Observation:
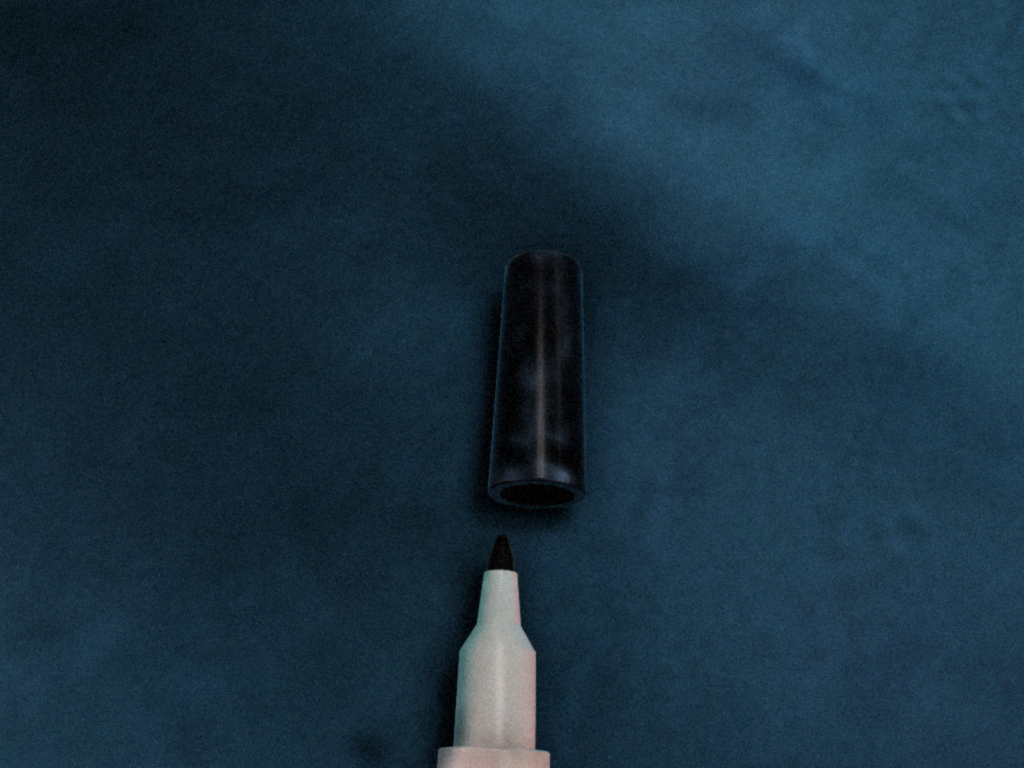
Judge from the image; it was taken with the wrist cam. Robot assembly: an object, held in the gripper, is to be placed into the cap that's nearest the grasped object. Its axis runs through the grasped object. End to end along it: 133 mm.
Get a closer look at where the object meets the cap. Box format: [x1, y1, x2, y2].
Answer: [310, 428, 650, 768]
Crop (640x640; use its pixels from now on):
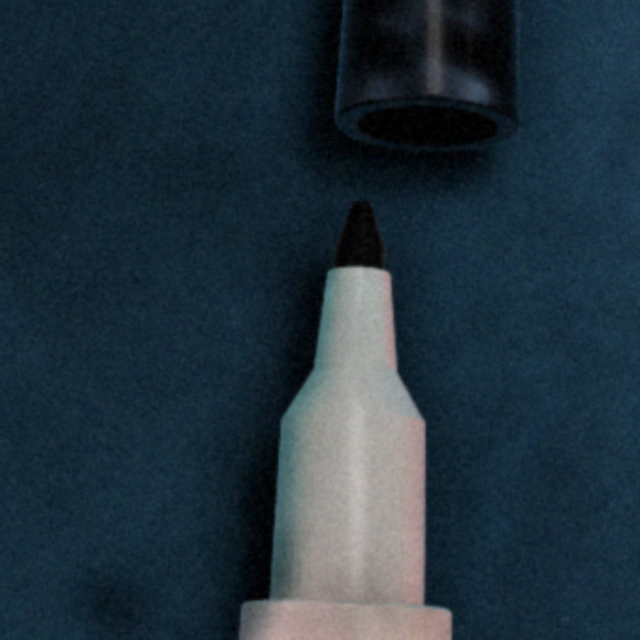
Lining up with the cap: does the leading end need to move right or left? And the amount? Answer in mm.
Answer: right, 5.4 mm
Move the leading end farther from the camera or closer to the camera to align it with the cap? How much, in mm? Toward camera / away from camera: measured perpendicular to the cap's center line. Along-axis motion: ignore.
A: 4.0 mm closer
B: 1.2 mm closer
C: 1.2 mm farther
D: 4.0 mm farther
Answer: D
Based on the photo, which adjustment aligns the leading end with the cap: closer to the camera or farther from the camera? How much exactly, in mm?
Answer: farther, 4.0 mm
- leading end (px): (361, 203)
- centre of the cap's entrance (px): (427, 126)
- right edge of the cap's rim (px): (498, 129)
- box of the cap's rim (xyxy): [357, 105, 498, 146]
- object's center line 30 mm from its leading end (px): (347, 579)
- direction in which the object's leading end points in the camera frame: [0.03, -0.92, 0.39]
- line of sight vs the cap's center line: 73°
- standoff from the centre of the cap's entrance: 8.1 mm
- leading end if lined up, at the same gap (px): (424, 217)
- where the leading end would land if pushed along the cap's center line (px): (365, 110)
